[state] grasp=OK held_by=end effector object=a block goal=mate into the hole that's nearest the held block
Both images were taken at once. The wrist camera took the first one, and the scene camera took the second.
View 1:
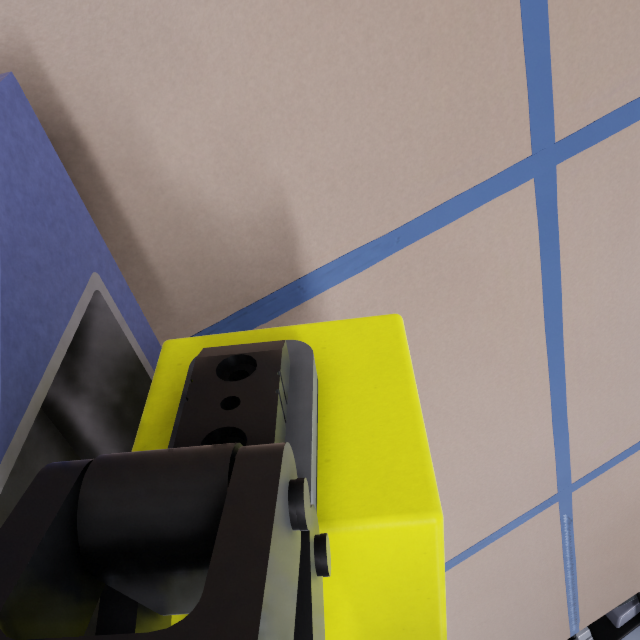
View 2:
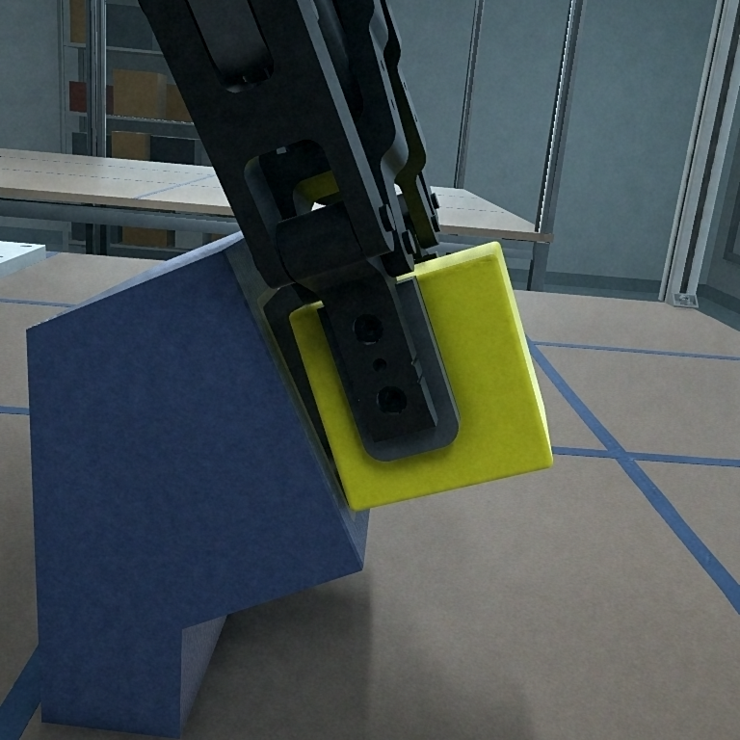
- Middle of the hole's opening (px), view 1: (118, 495)
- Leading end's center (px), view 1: (172, 513)
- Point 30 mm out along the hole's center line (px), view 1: (275, 479)
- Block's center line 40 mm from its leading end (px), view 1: (376, 493)
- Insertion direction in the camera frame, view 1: [-0.97, 0.14, 0.18]
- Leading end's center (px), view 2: (340, 391)
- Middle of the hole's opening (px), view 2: (320, 380)
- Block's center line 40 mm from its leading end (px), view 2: (488, 352)
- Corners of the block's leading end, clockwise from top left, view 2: (285, 314), (332, 288), (381, 449), (350, 514)
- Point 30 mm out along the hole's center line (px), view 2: (422, 343)
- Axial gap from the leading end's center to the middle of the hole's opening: 6 mm
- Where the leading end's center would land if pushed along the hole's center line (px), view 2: (319, 398)
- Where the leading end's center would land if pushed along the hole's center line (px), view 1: (144, 516)

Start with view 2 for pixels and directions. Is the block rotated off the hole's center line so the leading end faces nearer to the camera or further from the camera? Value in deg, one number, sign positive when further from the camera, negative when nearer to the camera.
4

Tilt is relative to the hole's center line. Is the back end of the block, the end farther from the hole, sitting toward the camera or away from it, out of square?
Toward the camera

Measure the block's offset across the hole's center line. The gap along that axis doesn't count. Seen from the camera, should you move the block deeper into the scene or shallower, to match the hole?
Deeper

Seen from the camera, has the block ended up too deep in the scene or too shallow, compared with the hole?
Too shallow

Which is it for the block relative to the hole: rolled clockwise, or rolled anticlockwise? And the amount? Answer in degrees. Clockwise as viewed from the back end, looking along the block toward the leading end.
Clockwise, 6°

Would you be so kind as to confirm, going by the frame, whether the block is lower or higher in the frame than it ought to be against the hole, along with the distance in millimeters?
Lower, 4 mm

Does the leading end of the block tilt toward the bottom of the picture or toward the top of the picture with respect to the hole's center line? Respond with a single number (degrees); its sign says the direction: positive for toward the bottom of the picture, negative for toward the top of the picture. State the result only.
-5

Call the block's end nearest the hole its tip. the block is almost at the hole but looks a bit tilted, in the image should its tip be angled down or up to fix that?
its tip should be angled down.

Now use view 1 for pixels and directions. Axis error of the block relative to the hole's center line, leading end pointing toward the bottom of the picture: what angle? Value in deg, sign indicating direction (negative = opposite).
0

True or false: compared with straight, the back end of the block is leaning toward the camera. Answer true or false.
false

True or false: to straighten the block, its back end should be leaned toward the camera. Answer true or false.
true
